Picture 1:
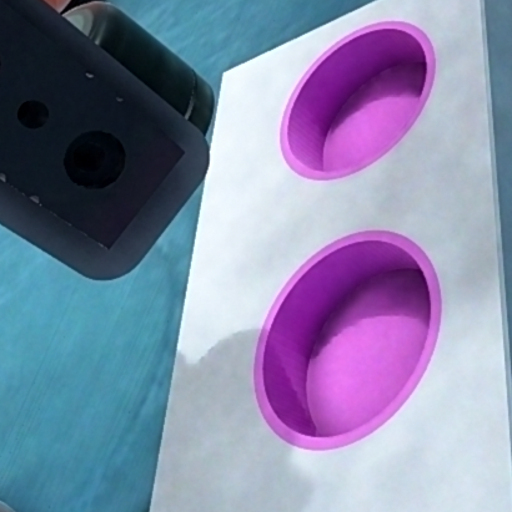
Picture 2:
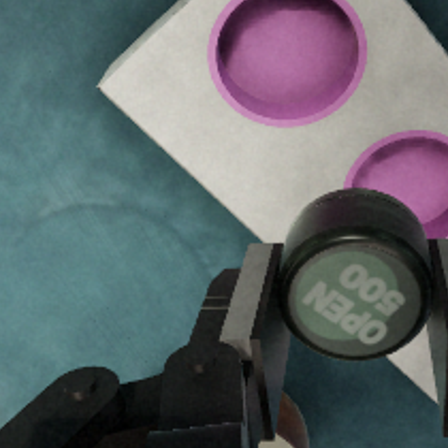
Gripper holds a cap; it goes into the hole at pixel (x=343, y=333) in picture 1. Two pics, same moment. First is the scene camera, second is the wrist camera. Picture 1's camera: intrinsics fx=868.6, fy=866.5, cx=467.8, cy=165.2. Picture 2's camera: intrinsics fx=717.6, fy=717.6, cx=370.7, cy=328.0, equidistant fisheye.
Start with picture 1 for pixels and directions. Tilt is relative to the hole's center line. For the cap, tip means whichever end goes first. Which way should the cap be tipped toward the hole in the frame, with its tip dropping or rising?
rising
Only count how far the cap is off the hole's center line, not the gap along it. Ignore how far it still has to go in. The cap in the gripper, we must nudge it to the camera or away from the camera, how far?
To the camera, 18.7 mm.
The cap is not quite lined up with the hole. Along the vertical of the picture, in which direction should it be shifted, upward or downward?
Downward
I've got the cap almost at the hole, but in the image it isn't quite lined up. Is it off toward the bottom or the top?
top
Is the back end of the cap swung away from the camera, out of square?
Yes
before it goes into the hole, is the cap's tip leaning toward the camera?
yes
